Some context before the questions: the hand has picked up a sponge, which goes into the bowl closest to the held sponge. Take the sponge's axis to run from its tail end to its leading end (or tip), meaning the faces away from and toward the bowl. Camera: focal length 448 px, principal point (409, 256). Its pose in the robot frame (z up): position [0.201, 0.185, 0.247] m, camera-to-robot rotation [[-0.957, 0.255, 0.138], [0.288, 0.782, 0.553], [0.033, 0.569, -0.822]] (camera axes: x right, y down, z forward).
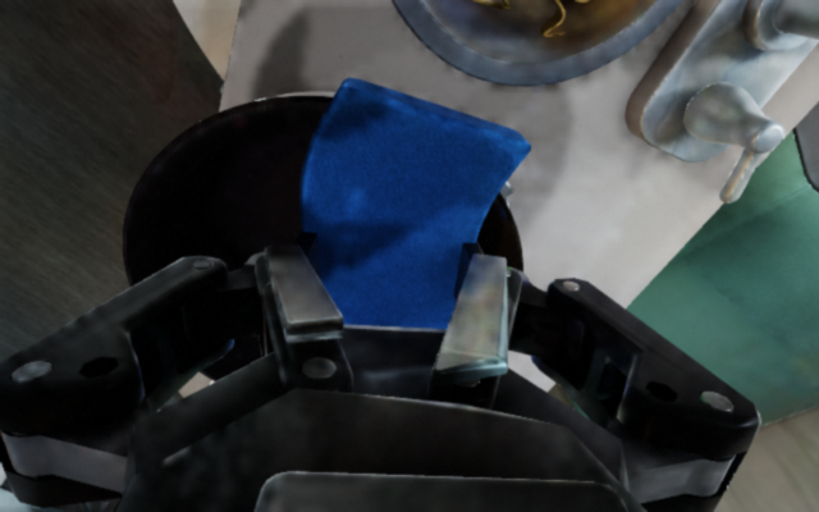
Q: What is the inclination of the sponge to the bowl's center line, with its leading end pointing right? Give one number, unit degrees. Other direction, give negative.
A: 1
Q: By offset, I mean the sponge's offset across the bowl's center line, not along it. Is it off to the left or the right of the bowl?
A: right
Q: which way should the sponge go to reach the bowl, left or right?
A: left
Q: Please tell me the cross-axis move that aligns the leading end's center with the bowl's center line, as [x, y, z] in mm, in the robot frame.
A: [35.6, 21.2, 0.0]
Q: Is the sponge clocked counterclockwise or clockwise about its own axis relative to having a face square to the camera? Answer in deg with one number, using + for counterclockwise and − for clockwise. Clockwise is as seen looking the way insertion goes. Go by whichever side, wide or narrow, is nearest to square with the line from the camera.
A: -11
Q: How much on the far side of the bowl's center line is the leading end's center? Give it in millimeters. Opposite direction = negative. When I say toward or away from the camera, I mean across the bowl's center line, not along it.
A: -34.3
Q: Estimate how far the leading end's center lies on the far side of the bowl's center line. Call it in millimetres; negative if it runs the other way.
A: -34.3
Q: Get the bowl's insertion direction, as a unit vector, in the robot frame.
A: [0.00, 0.00, -1.00]
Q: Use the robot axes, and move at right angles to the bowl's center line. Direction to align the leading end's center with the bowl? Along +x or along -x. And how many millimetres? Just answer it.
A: 35.6 mm +x
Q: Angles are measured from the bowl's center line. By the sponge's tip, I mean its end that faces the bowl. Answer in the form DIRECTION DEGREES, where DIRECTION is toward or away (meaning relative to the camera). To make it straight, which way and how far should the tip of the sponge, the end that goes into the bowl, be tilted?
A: toward 4
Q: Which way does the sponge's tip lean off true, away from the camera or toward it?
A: Away
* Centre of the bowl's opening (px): (329, 294)
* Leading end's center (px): (391, 242)
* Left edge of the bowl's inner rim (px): (130, 276)
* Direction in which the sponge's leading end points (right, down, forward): [-0.03, -0.51, 0.86]
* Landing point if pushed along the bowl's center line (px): (391, 234)
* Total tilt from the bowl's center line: 4 degrees
